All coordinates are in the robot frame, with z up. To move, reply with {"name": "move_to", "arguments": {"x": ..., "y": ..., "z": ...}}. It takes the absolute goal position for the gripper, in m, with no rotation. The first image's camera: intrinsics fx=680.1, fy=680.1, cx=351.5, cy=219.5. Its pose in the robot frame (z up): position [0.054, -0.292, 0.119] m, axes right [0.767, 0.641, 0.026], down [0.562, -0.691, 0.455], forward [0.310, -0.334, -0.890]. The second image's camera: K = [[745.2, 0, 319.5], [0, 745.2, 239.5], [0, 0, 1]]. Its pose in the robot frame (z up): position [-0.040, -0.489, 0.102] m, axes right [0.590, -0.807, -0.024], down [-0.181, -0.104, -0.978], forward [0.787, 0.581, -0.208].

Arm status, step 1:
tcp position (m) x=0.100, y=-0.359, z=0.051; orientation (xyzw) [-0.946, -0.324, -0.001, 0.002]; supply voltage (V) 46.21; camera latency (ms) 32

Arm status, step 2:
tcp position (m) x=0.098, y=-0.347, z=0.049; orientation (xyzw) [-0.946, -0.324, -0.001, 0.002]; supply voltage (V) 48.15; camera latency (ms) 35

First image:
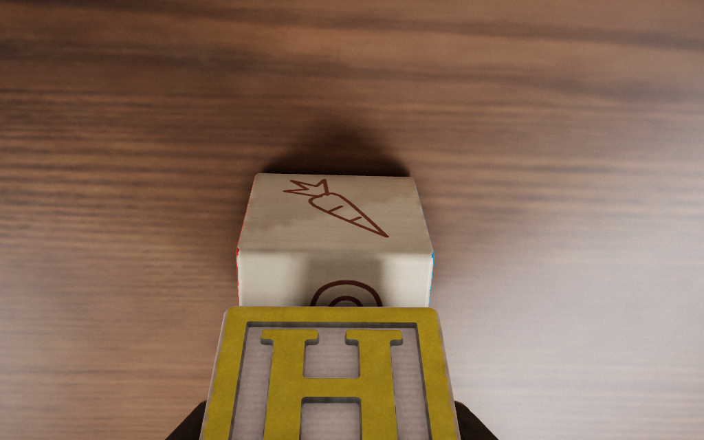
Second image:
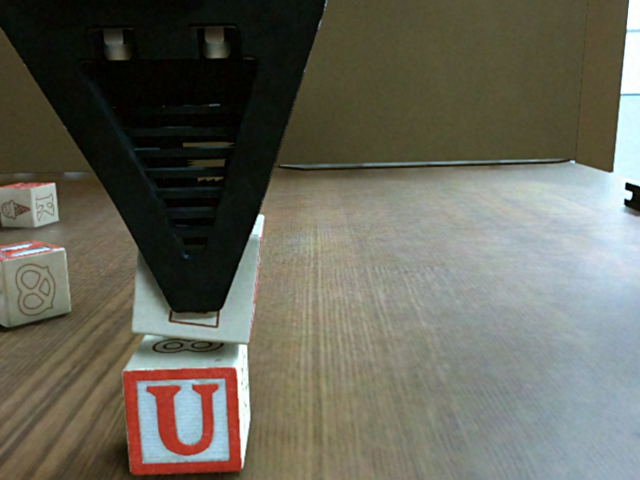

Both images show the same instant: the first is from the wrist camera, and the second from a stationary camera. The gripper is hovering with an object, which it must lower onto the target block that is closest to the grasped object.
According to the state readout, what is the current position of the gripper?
x=0.098, y=-0.347, z=0.049
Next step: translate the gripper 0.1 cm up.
{"name": "move_to", "arguments": {"x": 0.098, "y": -0.347, "z": 0.050}}
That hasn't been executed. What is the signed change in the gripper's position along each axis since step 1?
x=-0.002, y=0.012, z=-0.002
